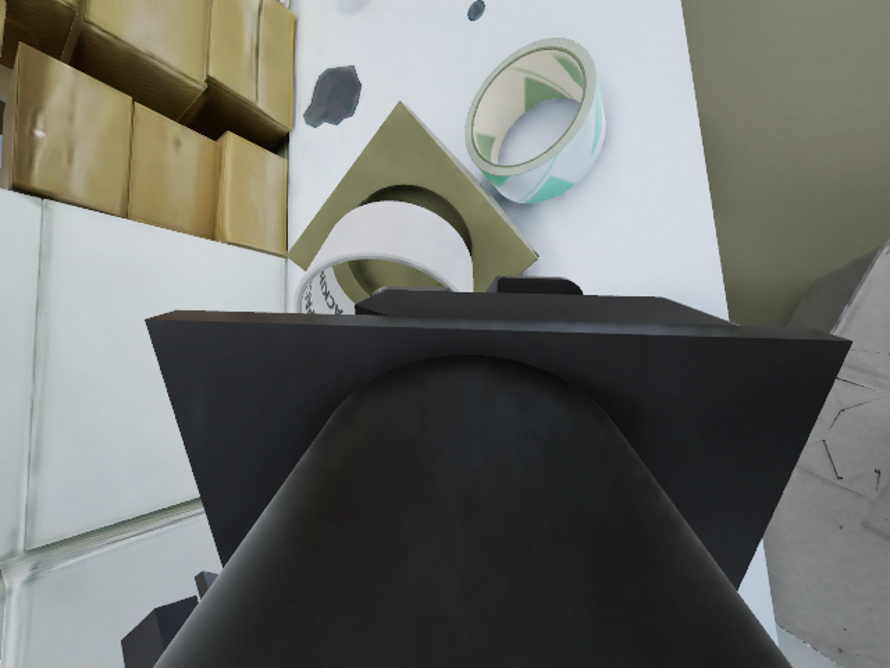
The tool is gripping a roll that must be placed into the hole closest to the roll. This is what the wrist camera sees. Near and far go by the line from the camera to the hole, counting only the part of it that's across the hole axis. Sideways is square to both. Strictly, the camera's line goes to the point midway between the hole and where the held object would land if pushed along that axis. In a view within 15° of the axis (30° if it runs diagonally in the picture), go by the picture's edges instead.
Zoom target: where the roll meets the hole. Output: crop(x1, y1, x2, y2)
crop(280, 110, 570, 400)
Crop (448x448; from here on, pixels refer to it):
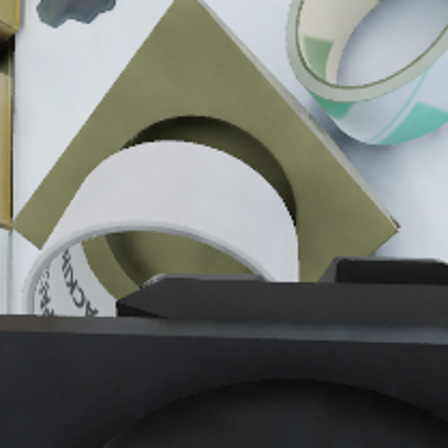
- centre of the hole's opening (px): [198, 223]
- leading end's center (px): [185, 253]
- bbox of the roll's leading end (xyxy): [71, 140, 297, 334]
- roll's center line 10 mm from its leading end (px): [181, 269]
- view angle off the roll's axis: 35.9 degrees
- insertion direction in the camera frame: [0.05, -0.51, 0.86]

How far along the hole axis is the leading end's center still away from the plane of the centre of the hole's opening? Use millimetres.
Unclear from this far: about 25 to 48 mm. A closer look would help.
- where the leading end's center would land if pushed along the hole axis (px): [198, 225]
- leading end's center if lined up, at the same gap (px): [185, 251]
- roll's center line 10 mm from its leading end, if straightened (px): [180, 263]

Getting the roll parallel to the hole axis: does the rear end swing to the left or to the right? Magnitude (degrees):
6.9 degrees left

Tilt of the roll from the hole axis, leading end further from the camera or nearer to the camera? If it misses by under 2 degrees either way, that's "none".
nearer

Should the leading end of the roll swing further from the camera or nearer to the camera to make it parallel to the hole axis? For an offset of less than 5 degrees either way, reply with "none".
further
